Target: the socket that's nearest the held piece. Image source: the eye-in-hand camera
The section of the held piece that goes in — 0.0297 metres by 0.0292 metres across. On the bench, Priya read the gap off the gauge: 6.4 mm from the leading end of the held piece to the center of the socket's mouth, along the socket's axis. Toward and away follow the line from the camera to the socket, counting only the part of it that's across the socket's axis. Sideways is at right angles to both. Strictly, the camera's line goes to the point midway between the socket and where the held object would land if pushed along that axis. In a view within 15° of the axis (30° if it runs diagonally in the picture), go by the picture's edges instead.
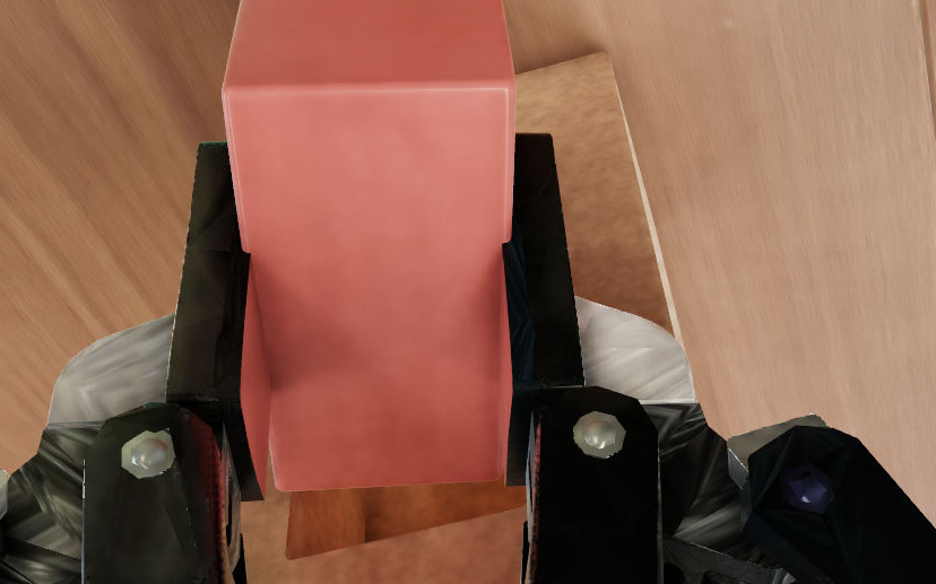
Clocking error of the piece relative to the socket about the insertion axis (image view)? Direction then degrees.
CCW 2 deg
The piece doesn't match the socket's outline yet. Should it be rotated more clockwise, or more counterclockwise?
It should be rotated more clockwise.
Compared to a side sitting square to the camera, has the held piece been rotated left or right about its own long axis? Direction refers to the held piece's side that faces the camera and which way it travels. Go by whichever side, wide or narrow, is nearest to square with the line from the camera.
left
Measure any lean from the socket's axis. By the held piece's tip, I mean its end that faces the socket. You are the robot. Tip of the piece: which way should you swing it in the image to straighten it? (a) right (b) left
a
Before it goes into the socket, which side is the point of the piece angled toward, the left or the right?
It's angled toward the left.
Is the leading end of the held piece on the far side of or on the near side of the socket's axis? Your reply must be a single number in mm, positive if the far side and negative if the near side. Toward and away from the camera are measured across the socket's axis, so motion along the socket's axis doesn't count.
-0.3
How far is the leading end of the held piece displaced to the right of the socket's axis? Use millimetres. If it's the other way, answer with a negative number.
-0.2
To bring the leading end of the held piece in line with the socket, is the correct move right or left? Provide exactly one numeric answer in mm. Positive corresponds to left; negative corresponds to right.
-0.2
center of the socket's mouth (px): [405, 432]
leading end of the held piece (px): [389, 407]
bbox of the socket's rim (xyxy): [284, 319, 528, 561]
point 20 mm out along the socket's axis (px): [355, 339]
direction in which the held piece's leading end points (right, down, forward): [-0.03, 0.80, 0.60]
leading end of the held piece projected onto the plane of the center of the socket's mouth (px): [405, 435]
